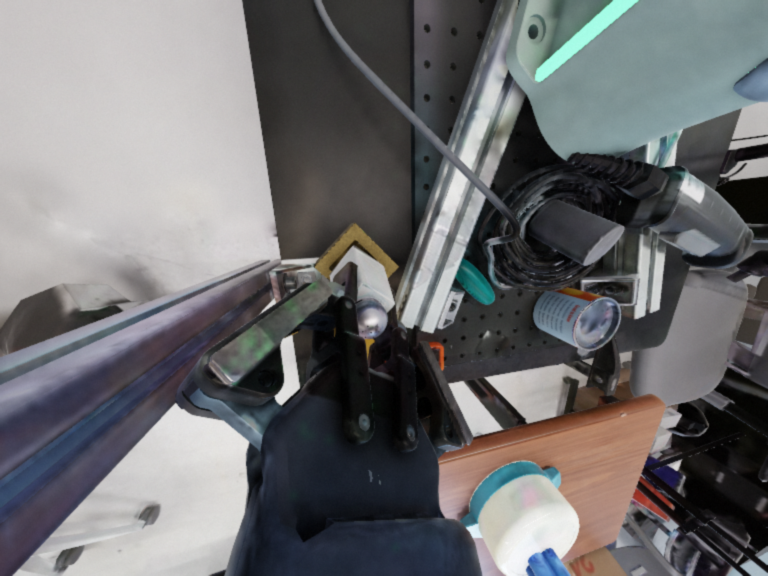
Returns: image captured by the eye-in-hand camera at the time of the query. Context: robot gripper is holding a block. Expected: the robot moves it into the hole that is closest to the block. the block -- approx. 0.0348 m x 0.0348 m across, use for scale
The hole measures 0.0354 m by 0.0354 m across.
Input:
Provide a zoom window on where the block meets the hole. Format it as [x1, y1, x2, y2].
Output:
[280, 230, 410, 360]
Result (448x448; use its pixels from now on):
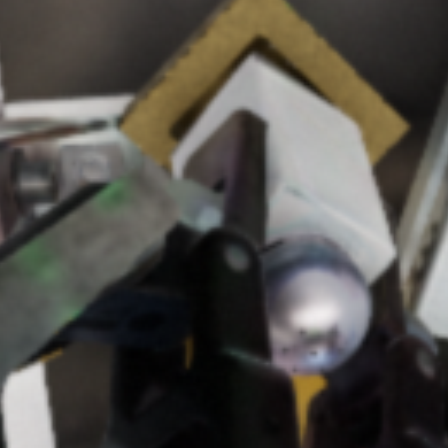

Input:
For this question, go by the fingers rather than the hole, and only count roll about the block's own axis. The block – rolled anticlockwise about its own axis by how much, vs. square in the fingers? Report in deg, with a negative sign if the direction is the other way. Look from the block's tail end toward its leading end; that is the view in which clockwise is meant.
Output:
1

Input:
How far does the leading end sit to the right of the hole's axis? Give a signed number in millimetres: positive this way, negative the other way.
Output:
-0.3

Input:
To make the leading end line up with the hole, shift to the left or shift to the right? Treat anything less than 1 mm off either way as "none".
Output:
none

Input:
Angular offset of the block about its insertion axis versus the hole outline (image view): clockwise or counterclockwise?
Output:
counterclockwise

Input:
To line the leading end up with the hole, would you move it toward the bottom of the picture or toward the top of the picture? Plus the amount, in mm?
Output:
up, 1.0 mm

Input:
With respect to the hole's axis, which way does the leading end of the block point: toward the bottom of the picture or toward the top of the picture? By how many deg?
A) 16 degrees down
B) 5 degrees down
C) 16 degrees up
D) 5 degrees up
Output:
C

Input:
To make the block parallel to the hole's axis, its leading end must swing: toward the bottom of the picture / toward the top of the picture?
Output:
down
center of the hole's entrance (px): (263, 128)
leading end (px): (265, 138)
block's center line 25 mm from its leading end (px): (277, 189)
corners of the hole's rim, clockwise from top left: (259, 31), (356, 124), (266, 219), (165, 132)
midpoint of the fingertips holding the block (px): (292, 182)
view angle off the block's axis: 28 degrees

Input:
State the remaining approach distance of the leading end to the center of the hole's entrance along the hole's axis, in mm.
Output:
Unclear when looking along the axis: roughly 0 to 21 mm. A side view would settle it.
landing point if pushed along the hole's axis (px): (262, 132)
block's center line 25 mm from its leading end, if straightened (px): (277, 159)
